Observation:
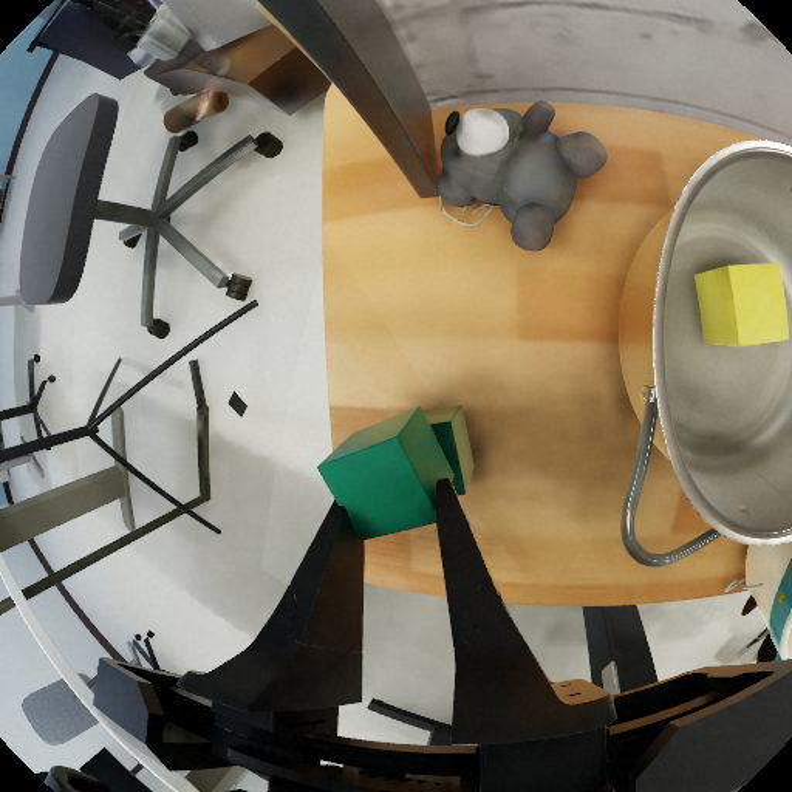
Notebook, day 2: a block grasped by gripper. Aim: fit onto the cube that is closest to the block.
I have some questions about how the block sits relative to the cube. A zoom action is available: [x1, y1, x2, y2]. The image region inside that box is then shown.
[290, 350, 470, 530]
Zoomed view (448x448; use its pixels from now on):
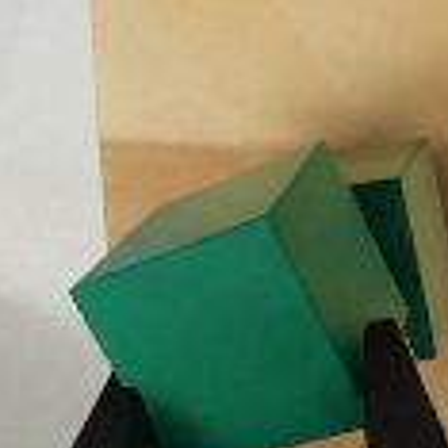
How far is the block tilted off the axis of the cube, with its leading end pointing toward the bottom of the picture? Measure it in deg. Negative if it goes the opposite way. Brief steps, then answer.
Leading end at x=280, y=259
20 mm back along its center line: x=239, y=324
If it were straight, that would be at x=233, y=310
The difference has a component of 13.5 px toward the bottom of the picture
At about 7.12 px/mm, that's 13.5 / 7.12 = 1.9 mm
Its rear end leans asin(1.9 / 20) = 5° that way, so its leading end points toward the top of the picture
Answer: -5
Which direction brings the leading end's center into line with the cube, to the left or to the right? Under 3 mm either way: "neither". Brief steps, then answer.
Leading end at x=280, y=259, cube at x=325, y=284
Gap along the axis ≈ 4.2 mm
Pushed straight on, it lands at x=288, y=250
Its miss has a component of 37.6 px to the left
Scale that way ≈ 6.39 px/mm
Offset = 37.6 / 6.39 = 5.9 mm
Answer: Right
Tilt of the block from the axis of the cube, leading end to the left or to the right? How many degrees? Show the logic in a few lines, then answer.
Leading end at x=280, y=259
20 mm back along its center line: x=239, y=324
If it were straight, that would be at x=233, y=310
The difference has a component of 5.1 px to the right
At about 7.44 px/mm, that's 5.1 / 7.44 = 0.7 mm
Its rear end leans asin(0.7 / 20) = 2° that way, so its leading end points to the left
Answer: Left, 2°
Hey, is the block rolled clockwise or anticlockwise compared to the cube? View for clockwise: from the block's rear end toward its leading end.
Anticlockwise
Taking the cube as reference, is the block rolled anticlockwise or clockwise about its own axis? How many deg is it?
Anticlockwise, 12°
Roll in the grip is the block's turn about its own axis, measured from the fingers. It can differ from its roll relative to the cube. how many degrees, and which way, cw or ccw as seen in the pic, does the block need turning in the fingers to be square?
11° cw
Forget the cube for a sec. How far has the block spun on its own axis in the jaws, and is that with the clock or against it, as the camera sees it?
11 degrees against the clock
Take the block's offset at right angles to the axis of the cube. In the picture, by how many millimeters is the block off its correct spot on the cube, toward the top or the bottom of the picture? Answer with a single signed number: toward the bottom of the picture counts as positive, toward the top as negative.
-4.9 mm
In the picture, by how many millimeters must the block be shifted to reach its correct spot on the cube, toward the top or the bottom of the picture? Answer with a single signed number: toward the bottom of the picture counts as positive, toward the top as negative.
+4.9 mm
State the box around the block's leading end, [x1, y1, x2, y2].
[155, 136, 410, 365]
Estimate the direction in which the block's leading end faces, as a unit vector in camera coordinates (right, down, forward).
[0.28, -0.27, 0.92]
